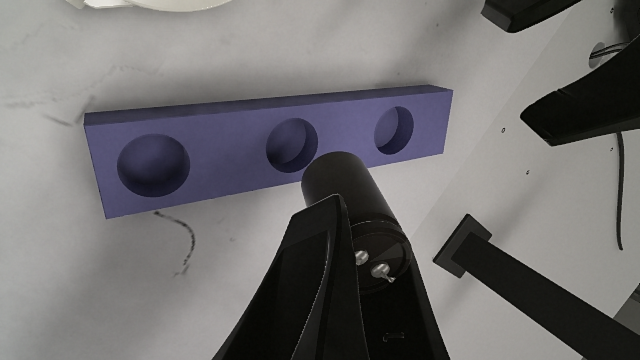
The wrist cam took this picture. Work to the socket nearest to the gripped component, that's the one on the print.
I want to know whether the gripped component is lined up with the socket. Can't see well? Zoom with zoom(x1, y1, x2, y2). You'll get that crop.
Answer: zoom(150, 40, 470, 360)
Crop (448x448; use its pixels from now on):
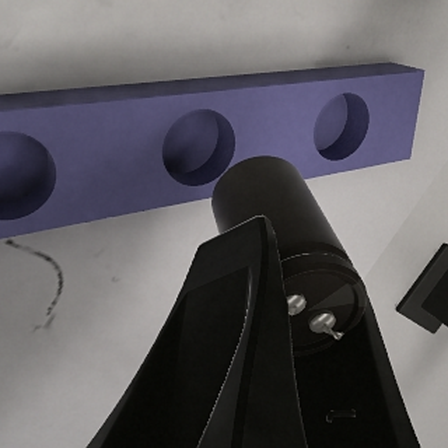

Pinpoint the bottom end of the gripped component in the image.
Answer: [257, 195]

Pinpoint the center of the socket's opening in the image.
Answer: [200, 148]

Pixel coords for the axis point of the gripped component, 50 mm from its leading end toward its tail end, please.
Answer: [309, 317]

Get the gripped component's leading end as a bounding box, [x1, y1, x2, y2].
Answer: [210, 153, 303, 233]

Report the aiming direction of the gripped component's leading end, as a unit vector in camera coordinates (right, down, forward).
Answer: [-0.20, -0.54, 0.82]

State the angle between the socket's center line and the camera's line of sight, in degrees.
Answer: 31 deg

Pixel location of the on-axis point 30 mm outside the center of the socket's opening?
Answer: [235, 173]

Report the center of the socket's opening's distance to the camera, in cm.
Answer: 21.4 cm

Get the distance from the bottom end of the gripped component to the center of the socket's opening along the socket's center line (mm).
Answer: 61.4 mm

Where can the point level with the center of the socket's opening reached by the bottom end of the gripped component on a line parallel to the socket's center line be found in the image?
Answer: [178, 138]

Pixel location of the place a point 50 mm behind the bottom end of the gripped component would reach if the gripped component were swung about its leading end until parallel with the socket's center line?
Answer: [371, 277]

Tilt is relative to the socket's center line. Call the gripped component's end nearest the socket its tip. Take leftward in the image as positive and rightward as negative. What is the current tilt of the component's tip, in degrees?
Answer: -17°

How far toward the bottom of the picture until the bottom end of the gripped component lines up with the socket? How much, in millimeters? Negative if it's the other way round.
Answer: +5.9

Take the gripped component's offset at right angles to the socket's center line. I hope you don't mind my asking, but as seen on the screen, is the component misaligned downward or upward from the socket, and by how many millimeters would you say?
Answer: Upward, 5.9 mm

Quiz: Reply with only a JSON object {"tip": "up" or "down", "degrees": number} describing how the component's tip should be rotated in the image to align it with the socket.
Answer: {"tip": "down", "degrees": 9}

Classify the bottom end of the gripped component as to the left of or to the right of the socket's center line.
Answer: left

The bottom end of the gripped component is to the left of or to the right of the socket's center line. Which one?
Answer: left
